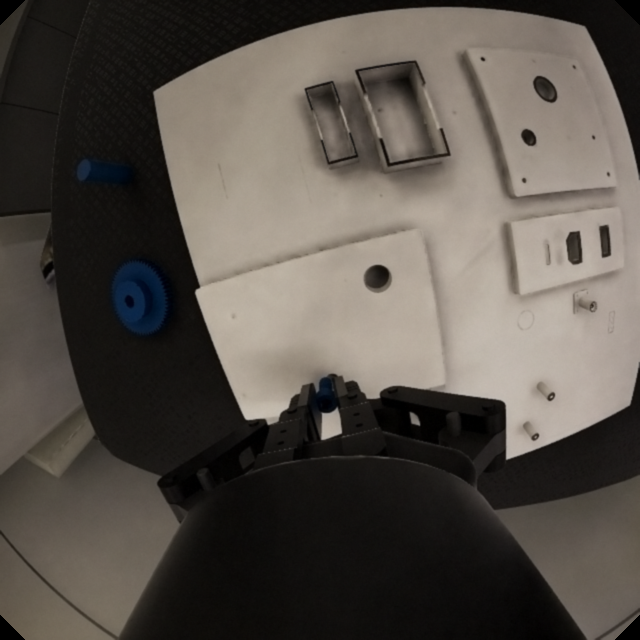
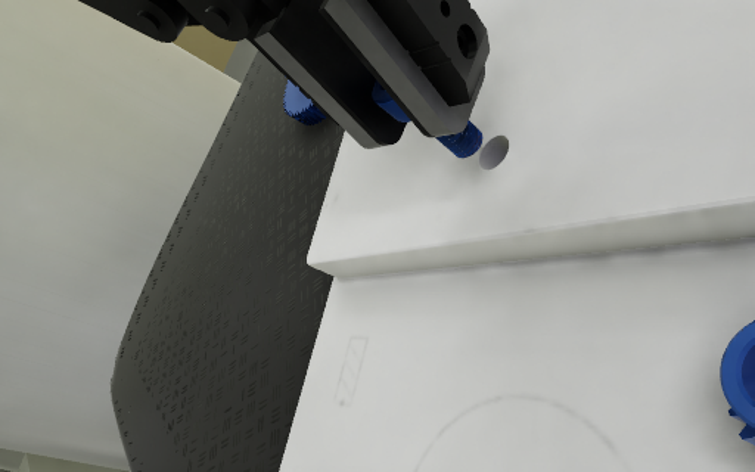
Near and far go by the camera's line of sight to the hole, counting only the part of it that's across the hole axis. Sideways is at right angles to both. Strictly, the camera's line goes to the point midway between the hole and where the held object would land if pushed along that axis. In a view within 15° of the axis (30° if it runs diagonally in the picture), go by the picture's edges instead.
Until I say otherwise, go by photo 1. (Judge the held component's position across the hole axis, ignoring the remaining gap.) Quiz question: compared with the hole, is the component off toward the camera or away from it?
Away from it
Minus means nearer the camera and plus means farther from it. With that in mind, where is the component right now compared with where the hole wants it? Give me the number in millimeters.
+1 mm
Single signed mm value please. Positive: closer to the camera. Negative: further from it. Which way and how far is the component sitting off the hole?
-1
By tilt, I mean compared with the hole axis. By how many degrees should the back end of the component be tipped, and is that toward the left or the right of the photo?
7°, toward the left.
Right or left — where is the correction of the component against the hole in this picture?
Right
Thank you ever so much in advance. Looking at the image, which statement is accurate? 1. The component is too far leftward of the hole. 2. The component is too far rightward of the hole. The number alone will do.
1
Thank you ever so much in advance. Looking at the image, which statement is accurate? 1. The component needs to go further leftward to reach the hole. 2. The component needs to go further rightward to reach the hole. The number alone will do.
2
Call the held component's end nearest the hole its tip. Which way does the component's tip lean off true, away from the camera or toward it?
Away
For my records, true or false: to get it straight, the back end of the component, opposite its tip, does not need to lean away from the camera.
False
